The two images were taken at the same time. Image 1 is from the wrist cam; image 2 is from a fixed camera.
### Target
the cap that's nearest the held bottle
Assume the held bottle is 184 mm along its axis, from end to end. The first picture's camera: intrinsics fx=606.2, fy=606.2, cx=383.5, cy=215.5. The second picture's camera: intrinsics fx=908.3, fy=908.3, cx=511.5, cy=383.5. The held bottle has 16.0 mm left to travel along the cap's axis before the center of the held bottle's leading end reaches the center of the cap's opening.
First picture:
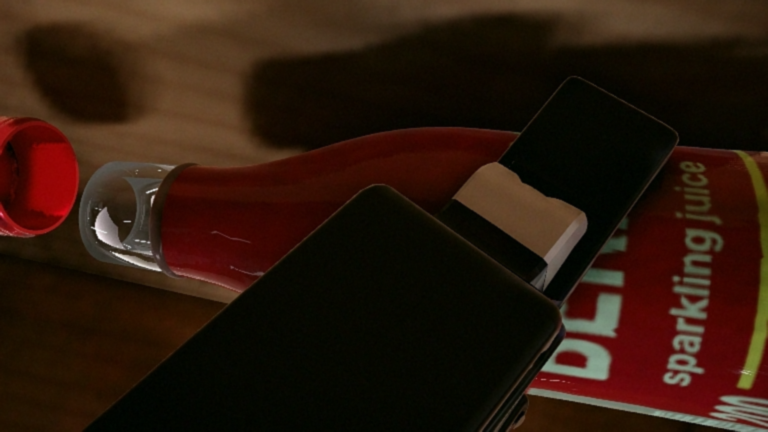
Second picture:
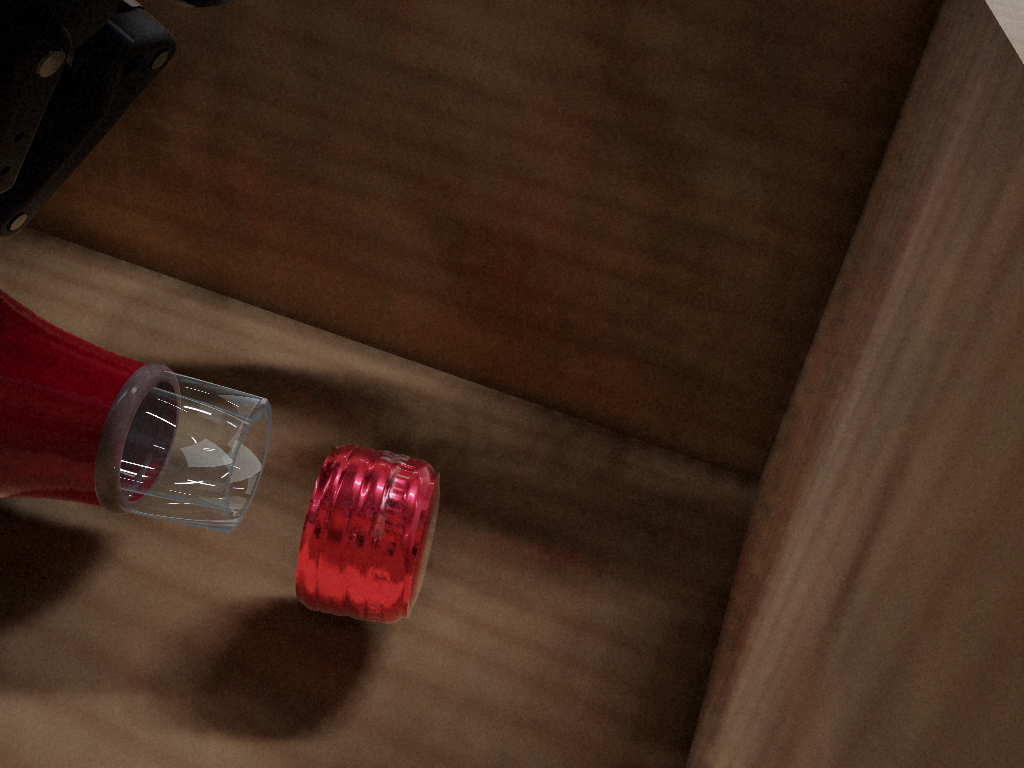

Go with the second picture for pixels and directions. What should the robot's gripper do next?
Swing the held bottle's tail end 2 deg down in the image, pivoting on its leading end. Move the held bottle 7.1 mm down in the image and 5.8 mm towards the camera. Then push it straight in.
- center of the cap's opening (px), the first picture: (39, 178)
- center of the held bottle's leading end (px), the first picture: (114, 211)
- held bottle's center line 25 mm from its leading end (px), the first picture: (209, 223)
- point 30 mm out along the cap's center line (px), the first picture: (154, 185)
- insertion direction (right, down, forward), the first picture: [-0.98, -0.07, 0.20]
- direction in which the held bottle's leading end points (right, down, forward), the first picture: [-0.97, -0.11, 0.21]
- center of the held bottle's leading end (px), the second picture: (247, 465)
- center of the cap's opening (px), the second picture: (320, 522)
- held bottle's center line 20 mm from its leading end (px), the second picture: (137, 437)
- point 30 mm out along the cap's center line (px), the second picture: (147, 487)
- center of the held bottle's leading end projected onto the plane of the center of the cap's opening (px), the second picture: (336, 483)
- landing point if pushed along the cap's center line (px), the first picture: (56, 207)

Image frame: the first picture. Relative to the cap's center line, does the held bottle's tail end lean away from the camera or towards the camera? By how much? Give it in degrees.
1 deg towards
